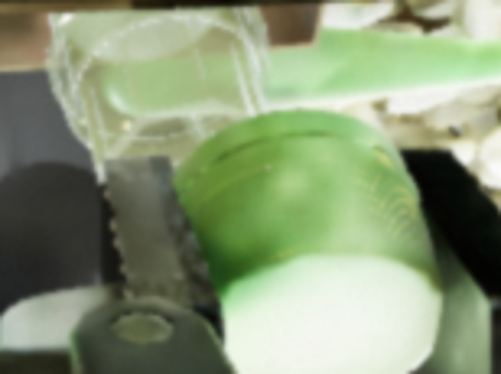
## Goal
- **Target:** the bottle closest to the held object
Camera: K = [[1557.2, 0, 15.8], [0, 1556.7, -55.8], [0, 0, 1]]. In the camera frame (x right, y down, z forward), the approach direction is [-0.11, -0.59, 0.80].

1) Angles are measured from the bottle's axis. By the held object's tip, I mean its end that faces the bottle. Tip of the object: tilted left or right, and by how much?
Right by 4°
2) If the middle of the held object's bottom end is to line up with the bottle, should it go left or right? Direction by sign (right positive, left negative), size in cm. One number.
-0.88
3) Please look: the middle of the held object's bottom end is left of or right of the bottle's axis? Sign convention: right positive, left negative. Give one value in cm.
0.88
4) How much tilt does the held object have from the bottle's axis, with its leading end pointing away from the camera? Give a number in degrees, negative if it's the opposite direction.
0
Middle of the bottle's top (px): (190,170)
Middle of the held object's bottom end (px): (285,195)
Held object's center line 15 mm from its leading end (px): (313,310)
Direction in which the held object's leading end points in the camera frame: [-0.05, -0.62, 0.79]
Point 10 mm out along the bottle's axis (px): (209,239)
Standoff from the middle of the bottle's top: 0.66 cm
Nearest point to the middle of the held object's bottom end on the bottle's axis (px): (202,215)
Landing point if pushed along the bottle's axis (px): (270,150)
